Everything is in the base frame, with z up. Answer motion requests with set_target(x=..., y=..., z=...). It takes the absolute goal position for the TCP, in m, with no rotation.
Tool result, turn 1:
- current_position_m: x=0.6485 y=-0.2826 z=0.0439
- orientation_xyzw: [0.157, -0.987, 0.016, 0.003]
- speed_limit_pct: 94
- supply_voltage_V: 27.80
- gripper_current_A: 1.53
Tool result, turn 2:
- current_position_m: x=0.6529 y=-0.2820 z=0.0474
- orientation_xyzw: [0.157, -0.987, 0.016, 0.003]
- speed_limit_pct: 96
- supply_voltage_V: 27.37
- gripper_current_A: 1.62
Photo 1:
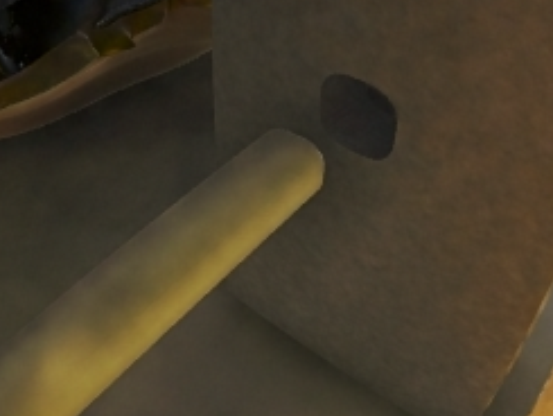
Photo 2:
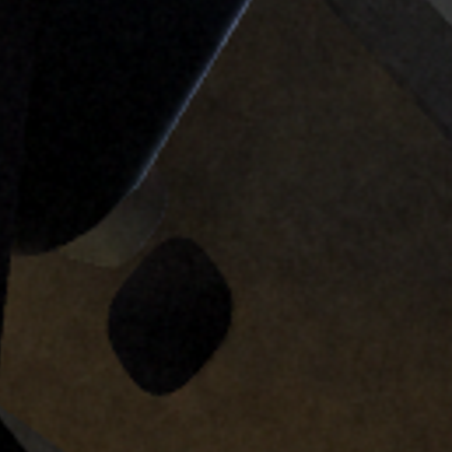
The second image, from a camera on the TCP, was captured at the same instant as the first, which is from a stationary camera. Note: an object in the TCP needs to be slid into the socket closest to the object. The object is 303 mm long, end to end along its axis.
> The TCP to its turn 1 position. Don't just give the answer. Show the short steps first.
Now at x=0.6529 y=-0.2820 z=0.0474
Move by x=-0.0044 y=-0.0006 z=-0.0035
x: 0.6529 - 0.0044 = 0.6485
y: -0.2820 - 0.0006 = -0.2826
z: 0.0474 - 0.0035 = 0.0439
Answer: set_target(x=0.6485, y=-0.2826, z=0.0439)
